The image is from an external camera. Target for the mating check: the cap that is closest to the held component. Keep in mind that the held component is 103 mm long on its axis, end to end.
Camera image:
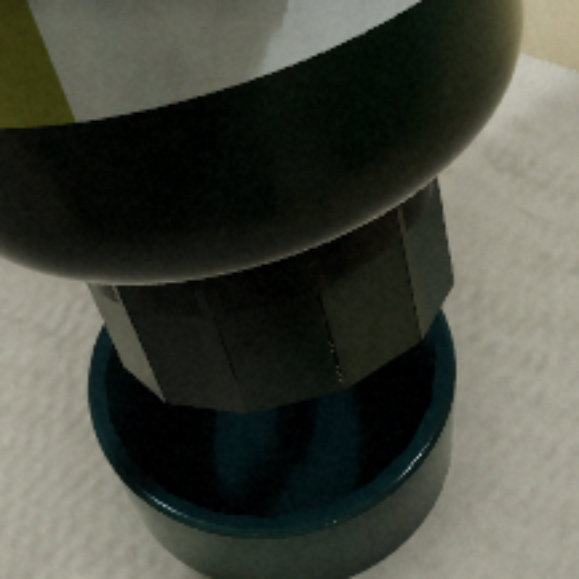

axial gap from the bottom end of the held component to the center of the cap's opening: 8.8 mm
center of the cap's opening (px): [269, 367]
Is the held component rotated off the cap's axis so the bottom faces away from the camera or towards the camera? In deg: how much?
towards, 21°
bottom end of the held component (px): [283, 300]
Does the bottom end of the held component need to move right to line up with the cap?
no
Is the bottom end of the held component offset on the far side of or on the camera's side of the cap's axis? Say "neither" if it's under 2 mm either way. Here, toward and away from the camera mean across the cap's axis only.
neither
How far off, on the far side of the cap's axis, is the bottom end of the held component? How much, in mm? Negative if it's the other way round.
1.1
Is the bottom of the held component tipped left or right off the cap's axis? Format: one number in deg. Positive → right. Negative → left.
4
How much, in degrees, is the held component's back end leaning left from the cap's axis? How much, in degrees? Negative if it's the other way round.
4
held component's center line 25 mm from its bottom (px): [202, 28]
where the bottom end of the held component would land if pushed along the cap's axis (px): [294, 352]
